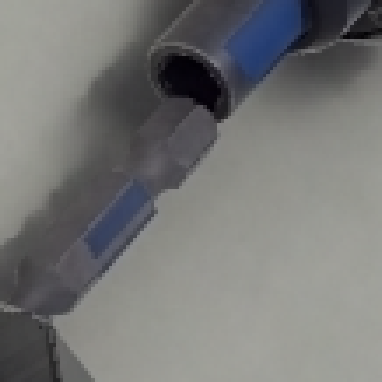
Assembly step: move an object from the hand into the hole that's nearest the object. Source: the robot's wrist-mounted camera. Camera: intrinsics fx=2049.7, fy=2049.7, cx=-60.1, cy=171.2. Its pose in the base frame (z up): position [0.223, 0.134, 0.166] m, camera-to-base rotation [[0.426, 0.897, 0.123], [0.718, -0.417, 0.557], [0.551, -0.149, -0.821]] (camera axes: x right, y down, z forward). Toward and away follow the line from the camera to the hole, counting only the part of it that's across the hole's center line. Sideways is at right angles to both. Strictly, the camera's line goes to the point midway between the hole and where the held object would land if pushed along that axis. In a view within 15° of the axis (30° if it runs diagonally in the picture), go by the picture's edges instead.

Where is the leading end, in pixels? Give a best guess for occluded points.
(194, 119)
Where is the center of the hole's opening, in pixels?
(189, 84)
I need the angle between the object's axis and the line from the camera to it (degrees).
53
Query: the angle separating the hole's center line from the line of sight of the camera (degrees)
52
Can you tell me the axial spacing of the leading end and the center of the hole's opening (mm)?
2
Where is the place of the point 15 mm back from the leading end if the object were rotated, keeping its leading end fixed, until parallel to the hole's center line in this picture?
(109, 214)
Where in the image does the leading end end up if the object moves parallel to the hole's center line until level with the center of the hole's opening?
(202, 109)
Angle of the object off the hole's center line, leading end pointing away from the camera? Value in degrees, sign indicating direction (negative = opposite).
0
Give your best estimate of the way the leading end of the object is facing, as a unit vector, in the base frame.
[-0.23, 0.97, 0.00]
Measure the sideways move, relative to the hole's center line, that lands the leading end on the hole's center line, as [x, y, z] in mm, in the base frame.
[-2.9, -0.7, 0.6]
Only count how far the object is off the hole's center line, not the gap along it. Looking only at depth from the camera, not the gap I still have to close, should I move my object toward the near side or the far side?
Toward the near side.
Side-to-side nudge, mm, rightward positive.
-3 mm
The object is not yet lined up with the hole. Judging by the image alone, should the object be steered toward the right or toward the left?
Toward the left
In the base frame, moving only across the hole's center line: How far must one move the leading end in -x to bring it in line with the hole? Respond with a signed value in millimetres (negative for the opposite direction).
3
